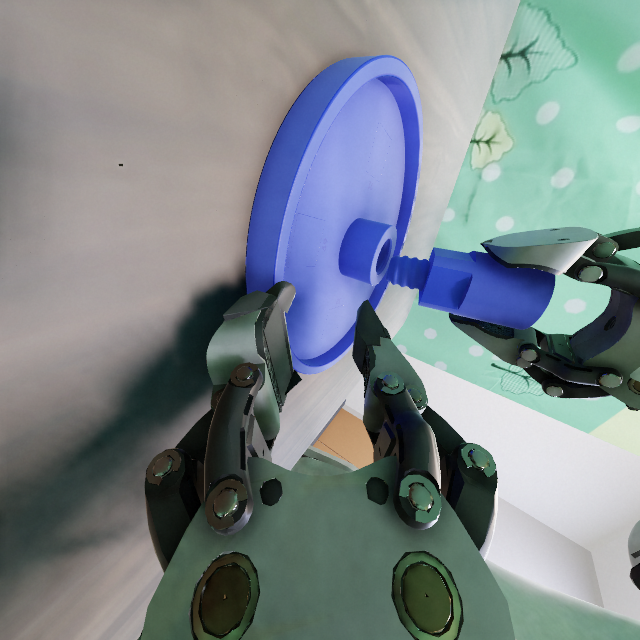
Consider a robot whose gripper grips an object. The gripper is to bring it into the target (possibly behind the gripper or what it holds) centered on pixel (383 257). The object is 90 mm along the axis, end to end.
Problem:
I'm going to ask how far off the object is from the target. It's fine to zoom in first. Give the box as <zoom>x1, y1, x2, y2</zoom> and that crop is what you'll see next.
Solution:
<zoom>350, 180, 530, 360</zoom>
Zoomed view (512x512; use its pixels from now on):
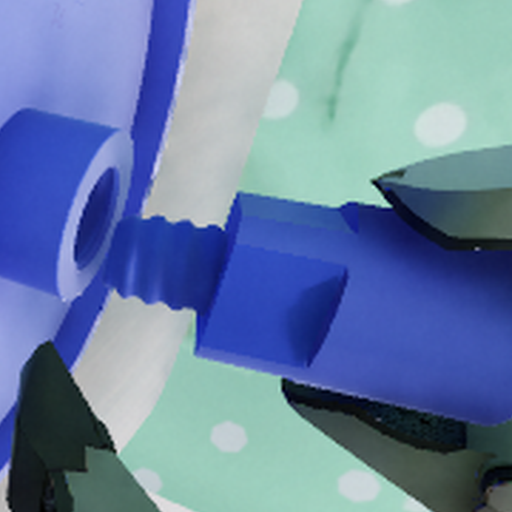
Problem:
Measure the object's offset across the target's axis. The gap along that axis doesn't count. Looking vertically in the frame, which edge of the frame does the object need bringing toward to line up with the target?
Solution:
The top edge
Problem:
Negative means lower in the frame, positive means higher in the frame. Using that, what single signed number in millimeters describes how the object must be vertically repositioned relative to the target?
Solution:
+6.6 mm
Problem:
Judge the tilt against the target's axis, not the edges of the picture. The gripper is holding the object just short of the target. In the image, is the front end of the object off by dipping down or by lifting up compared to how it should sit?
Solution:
down
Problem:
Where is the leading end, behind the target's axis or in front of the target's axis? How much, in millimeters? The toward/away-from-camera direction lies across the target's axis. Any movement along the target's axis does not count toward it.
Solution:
Unclear from this view: probably between 3.0 mm in front and 8.0 mm behind. A closer look or another angle would help.
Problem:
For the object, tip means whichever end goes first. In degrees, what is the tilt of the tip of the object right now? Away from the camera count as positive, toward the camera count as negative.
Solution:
-13°
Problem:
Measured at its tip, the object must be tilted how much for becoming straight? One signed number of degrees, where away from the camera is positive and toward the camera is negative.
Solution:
+13°
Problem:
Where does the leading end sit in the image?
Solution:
(109, 251)
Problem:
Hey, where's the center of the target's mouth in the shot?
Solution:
(96, 219)
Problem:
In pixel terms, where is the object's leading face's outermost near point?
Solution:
(108, 250)
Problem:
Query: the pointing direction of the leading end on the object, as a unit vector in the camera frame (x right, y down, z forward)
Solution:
[-0.93, -0.25, 0.25]
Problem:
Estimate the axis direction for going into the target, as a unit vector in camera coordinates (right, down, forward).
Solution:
[-0.82, -0.38, 0.42]
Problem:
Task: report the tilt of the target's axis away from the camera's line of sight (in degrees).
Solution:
73°
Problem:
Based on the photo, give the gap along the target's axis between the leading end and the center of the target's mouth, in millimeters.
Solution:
5.4 mm
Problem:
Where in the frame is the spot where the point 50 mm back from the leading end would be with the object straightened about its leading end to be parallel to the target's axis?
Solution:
(318, 315)
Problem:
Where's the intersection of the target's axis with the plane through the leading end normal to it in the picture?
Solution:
(116, 224)
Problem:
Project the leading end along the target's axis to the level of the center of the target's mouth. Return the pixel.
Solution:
(90, 245)
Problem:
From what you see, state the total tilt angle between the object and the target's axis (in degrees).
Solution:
14°
